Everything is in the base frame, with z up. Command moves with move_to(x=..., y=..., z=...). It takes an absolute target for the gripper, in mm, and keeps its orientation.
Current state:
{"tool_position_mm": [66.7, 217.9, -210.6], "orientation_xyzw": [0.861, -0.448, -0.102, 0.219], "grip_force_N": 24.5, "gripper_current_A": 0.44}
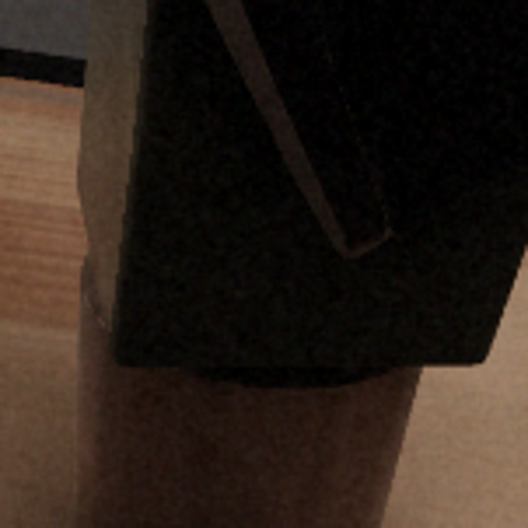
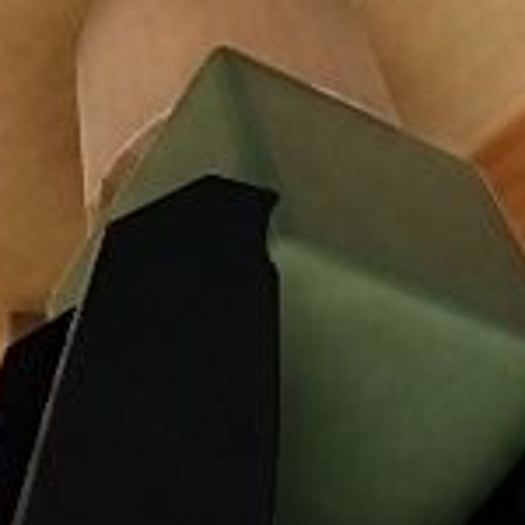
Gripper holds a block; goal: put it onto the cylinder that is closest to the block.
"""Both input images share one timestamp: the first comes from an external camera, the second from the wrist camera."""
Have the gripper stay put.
move_to(x=66.7, y=217.9, z=-210.6)
